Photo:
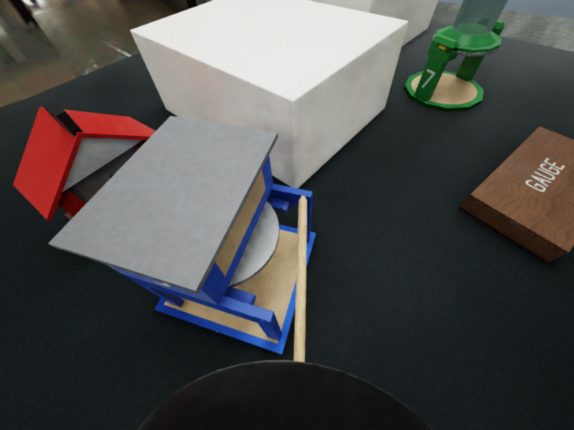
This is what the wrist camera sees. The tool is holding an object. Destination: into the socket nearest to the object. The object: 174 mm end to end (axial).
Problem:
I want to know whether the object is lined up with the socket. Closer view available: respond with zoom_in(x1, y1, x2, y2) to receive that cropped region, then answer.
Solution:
zoom_in(250, 140, 350, 240)
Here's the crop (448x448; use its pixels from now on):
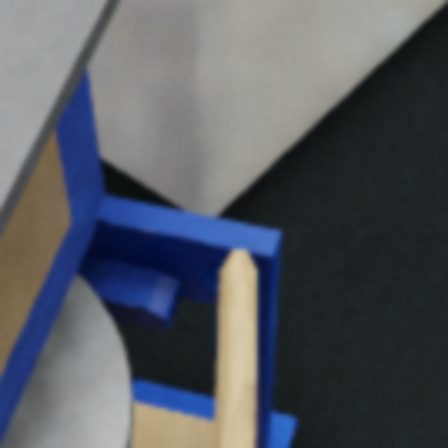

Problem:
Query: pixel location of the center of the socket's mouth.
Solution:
(226, 278)

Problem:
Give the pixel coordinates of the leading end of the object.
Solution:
(239, 252)

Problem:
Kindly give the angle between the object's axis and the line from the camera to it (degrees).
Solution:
58

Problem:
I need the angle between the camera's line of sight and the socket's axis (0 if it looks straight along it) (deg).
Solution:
54

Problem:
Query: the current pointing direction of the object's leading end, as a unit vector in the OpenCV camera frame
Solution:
[0.05, -0.89, 0.45]

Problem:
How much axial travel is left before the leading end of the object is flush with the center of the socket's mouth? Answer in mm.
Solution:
5 mm

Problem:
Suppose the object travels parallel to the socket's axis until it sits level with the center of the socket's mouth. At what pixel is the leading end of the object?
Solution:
(245, 233)

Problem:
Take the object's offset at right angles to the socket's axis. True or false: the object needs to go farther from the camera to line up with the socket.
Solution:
True

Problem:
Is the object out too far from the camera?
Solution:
No

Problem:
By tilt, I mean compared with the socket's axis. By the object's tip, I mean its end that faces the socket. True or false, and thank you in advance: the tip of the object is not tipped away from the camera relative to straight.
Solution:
True

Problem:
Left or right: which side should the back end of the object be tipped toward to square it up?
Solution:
Left

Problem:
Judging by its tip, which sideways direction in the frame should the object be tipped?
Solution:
Right
